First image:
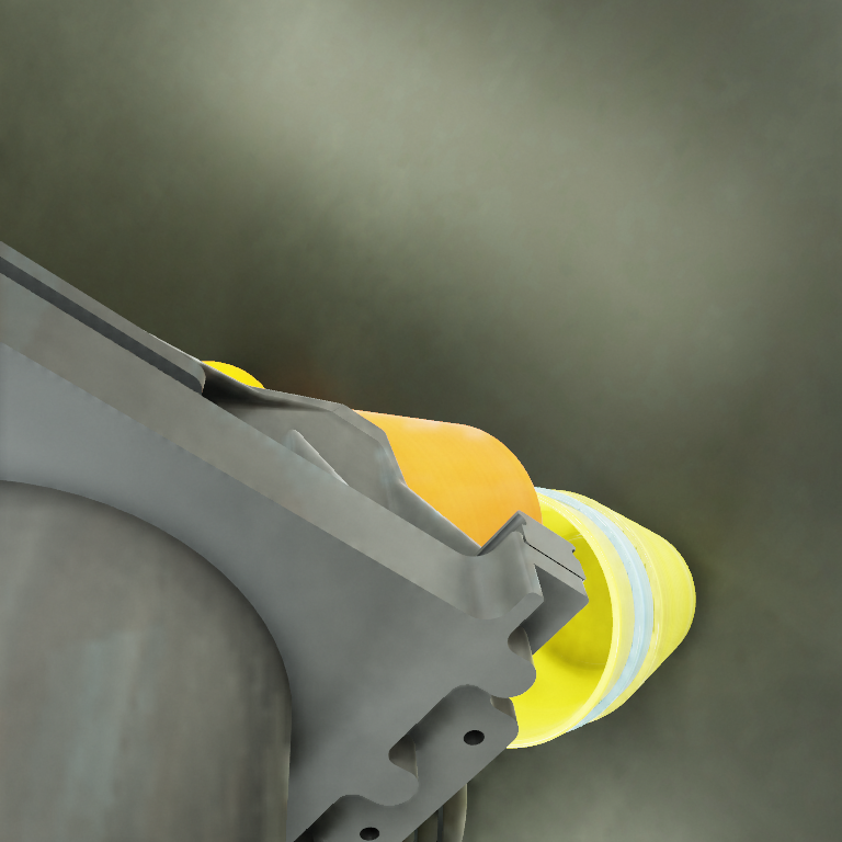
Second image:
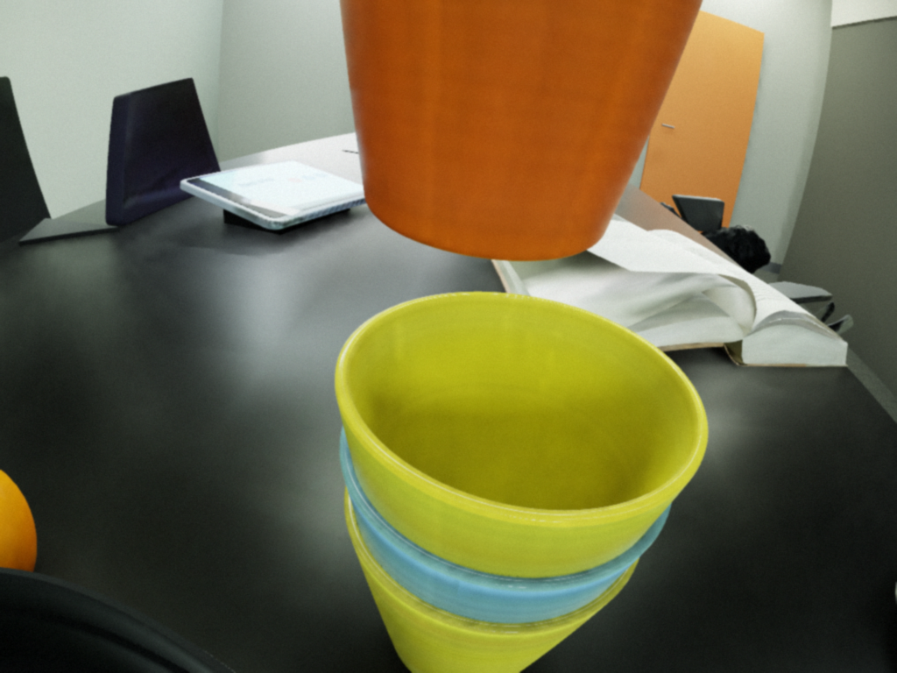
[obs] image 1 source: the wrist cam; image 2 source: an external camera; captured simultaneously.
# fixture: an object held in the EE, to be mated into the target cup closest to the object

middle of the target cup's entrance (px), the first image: (496, 614)
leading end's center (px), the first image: (458, 521)
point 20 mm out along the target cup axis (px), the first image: (464, 619)
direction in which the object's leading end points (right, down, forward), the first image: [0.58, -0.07, 0.81]
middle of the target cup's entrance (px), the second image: (530, 370)
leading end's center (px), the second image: (486, 203)
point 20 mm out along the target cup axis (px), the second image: (548, 279)
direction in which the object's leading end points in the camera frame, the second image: [-0.09, 0.77, 0.64]
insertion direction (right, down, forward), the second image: [-0.09, 0.87, 0.48]
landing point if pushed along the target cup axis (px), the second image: (472, 311)
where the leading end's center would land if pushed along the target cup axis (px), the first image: (502, 522)
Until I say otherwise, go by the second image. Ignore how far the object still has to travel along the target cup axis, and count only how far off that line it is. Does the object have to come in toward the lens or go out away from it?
in
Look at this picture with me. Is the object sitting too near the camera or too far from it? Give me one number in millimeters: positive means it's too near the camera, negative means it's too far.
-23.3 mm
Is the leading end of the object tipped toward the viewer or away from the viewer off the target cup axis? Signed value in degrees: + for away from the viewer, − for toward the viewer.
+11
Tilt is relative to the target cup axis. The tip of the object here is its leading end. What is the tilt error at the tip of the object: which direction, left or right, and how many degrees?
Left, 2°
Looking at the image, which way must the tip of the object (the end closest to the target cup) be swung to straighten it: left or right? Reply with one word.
right
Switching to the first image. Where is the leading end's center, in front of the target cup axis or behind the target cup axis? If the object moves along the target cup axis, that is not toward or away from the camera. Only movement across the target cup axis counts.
in front
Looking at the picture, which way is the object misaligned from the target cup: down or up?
Up
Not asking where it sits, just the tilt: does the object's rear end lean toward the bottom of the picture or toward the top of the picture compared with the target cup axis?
down
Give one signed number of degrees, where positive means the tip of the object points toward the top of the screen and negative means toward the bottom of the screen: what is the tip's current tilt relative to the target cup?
9
